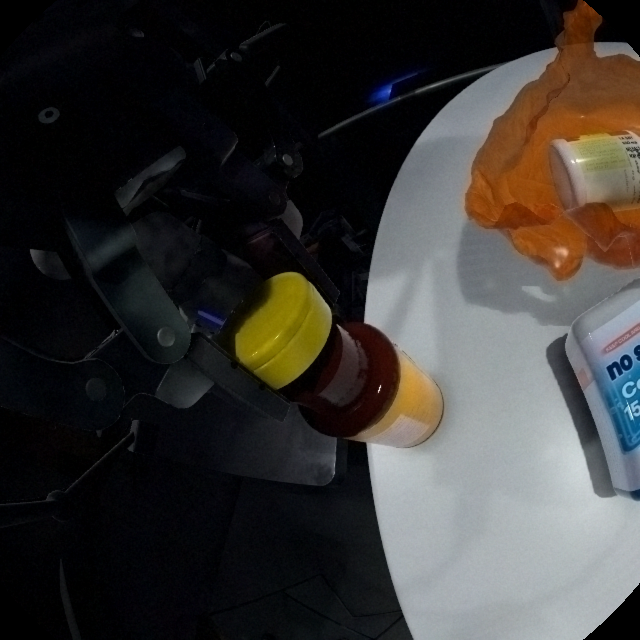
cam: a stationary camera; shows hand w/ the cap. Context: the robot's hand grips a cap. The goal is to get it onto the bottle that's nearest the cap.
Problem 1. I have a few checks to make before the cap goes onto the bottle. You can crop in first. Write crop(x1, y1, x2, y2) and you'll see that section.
crop(180, 260, 360, 440)
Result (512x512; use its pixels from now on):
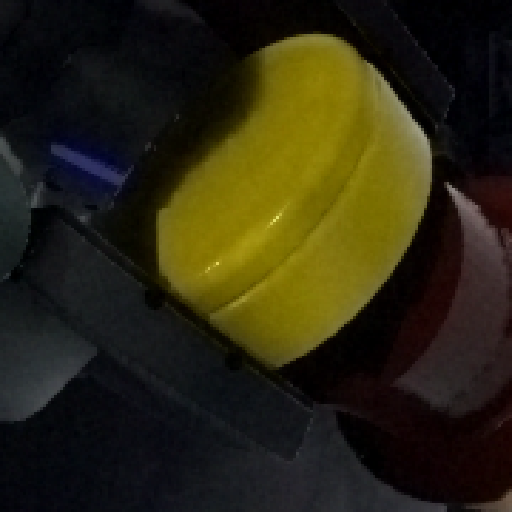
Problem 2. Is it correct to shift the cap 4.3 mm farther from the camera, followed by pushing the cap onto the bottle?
No. That move goes the wrong way. Tilt the cap's rear end 12° down in the image and 7° closer to the camera, pivoting on its leading end. Move the cap 4.3 mm closer to the camera. Then slide it straight on.
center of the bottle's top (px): (352, 275)
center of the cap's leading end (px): (293, 232)
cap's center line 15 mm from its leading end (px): (209, 154)
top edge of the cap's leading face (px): (391, 109)
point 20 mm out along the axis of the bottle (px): (234, 212)
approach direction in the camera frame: [0.60, 0.43, 0.68]
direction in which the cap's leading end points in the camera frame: [0.56, 0.62, 0.55]
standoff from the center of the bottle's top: 8.0 mm
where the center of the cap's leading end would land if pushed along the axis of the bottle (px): (336, 256)
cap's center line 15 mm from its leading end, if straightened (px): (200, 180)
